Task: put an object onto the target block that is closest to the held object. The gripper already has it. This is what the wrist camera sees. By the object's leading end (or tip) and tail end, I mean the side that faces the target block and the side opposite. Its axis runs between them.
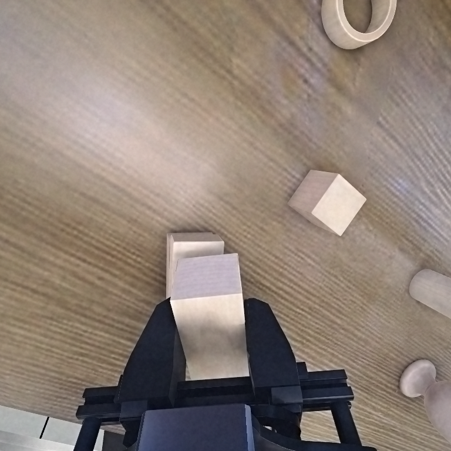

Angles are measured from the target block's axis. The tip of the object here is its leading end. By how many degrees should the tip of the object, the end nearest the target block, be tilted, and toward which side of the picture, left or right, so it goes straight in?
18° to the left
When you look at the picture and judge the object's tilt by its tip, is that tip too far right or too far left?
The tip is too far right.
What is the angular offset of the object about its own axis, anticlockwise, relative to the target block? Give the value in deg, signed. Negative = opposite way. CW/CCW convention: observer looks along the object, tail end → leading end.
13
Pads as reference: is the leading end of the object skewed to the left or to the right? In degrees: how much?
left, 1°
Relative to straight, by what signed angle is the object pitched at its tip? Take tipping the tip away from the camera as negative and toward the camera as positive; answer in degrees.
+9°
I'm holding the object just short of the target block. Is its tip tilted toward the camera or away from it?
Toward the camera.
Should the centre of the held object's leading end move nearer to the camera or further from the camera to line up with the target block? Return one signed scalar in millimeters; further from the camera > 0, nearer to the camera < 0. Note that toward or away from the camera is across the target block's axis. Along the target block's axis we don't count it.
-3.1
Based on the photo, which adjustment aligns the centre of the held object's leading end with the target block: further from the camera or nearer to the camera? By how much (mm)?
nearer, 3.1 mm
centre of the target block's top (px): [196, 292]
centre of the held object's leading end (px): [215, 301]
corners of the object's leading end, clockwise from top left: [177, 258], [237, 252], [245, 337], [196, 341]
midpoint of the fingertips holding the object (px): [214, 309]
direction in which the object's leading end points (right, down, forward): [-0.03, -0.50, 0.87]
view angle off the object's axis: 45°
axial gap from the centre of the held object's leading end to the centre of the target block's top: 12.0 mm
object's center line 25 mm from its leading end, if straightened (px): [228, 328]
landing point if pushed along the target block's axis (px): [210, 291]
